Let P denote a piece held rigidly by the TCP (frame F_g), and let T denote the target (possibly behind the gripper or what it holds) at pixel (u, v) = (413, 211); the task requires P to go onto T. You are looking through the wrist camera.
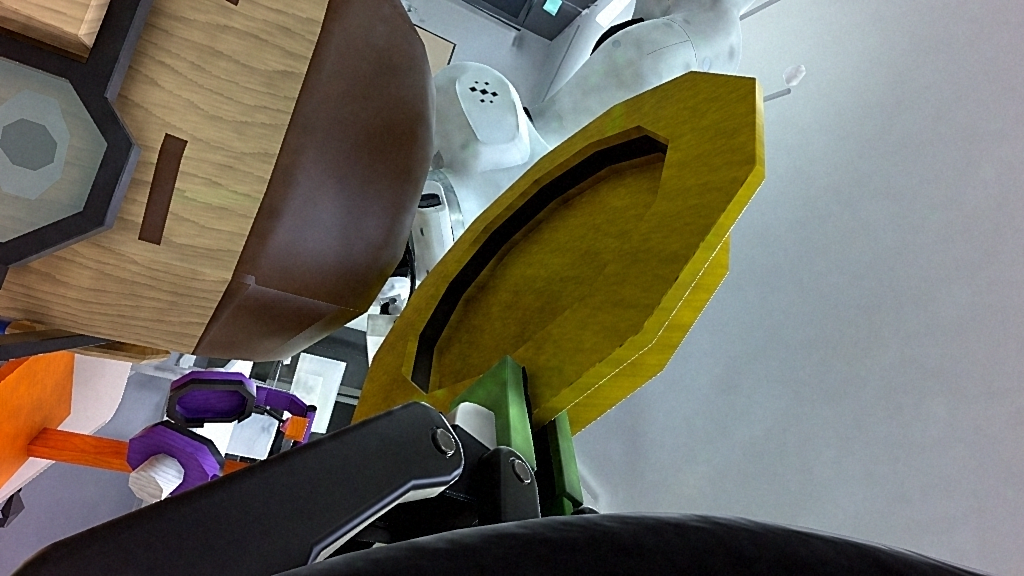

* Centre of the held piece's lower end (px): (519, 249)
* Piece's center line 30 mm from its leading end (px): (566, 296)
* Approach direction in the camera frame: [-0.91, -0.29, -0.29]
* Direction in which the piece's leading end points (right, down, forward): [-0.68, -0.65, -0.35]
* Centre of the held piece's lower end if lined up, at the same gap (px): (520, 247)
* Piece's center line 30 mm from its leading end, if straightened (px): (583, 271)
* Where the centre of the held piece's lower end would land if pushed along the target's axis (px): (413, 212)
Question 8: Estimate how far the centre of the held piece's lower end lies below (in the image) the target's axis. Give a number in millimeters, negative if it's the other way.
1
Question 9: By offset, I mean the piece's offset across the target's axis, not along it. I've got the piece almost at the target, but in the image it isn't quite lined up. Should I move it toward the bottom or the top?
top
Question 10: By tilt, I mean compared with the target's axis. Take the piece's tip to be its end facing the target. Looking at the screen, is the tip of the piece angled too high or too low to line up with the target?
Too high
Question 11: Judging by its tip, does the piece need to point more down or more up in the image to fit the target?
down
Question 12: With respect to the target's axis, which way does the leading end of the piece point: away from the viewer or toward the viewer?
Toward
